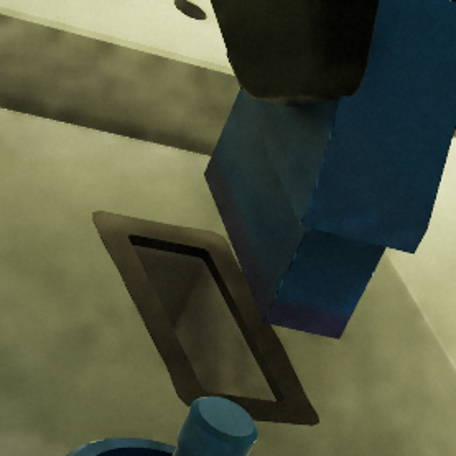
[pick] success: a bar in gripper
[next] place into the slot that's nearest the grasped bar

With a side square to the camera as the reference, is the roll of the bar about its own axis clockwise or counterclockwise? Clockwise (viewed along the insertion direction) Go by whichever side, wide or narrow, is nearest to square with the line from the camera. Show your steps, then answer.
Across its bottom, its midline runs from (232, 245) to (307, 264)
Square to the camera, that would run from (231, 234) to (308, 275)
So it's rolled about 29° counterclockwise
So: Counterclockwise
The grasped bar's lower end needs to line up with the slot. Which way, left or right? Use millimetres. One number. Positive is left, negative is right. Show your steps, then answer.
Bottom at (270, 255), slot at (205, 317)
Gap along the axis ≈ 7.2 mm
Pushed straight in, it lands at (236, 327)
Its miss has a component of 32.4 px right
Scale that way ≈ 12.95 px/mm
Offset = 32.4 / 12.95 = 2.5 mm
So: +2.5
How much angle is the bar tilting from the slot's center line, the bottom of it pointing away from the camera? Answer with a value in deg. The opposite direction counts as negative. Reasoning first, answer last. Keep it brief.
If it were straight, the bar would be seen about 62° from end-on
It's seen about 61° from end-on
Its back end leans 62 - 61 = 1° towards the camera, so its bottom points away from the camera
So: +1
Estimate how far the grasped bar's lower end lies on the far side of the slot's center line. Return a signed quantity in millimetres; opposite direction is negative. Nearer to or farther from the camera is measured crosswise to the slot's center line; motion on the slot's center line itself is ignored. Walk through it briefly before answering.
Bottom at (270, 255), slot at (205, 317)
Gap along the axis ≈ 7.2 mm
Pushed straight in, it lands at (236, 327)
Its miss has a component of 4.9 px away from the camera
Scale that way ≈ 6.29 px/mm
Offset = 4.9 / 6.29 = 0.8 mm
So: +0.8
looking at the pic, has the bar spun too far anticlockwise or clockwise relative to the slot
clockwise
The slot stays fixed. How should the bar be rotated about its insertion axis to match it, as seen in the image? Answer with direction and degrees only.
counterclockwise 5 degrees
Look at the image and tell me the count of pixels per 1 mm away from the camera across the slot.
6.3
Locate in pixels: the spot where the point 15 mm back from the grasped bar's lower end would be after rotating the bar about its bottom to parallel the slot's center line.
(348, 88)
